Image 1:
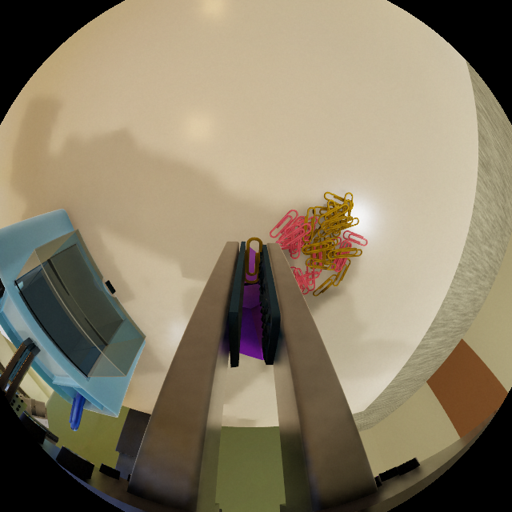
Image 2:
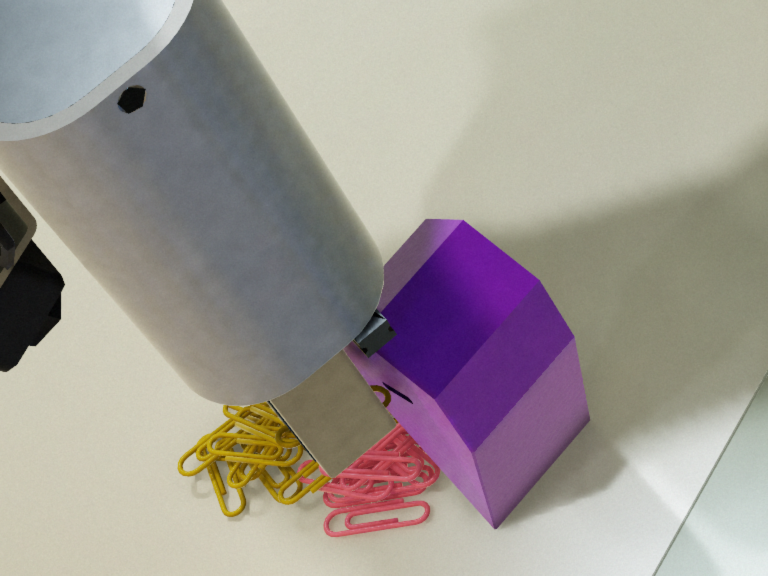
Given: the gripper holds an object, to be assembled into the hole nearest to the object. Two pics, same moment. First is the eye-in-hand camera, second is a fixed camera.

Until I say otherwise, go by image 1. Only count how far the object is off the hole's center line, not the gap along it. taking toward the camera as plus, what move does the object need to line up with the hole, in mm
-2.0 mm

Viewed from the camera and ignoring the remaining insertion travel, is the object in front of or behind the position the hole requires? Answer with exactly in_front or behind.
in_front

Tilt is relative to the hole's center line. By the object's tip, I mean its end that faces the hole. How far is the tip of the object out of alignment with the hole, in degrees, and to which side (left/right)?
9 degrees, left

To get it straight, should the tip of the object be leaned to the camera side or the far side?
Lean it 21° to the camera side.

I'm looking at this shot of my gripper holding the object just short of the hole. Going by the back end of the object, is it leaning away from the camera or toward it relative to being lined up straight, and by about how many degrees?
Toward the camera, 21°

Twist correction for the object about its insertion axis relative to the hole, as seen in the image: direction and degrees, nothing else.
counterclockwise 5°

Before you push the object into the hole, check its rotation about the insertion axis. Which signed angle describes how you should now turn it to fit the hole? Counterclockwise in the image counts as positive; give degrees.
+5°
